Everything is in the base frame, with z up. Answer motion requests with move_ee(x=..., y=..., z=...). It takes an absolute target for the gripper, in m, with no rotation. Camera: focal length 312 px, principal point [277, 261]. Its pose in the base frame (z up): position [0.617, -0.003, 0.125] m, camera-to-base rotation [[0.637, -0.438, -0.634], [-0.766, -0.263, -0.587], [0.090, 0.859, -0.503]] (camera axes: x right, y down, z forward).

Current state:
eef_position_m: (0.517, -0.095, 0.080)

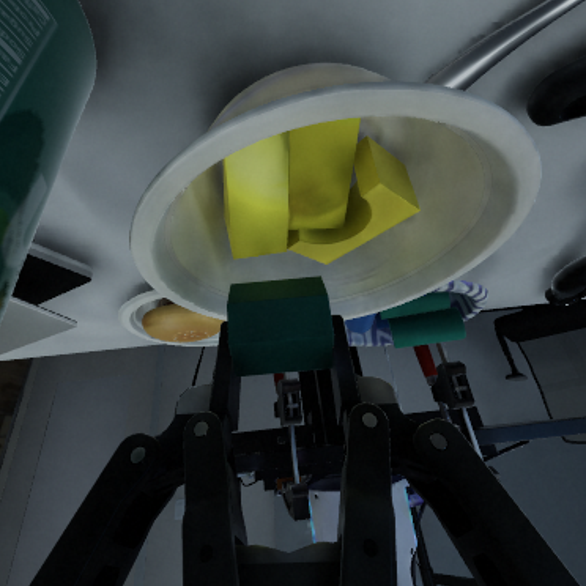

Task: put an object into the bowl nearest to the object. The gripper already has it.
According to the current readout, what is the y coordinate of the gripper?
-0.095
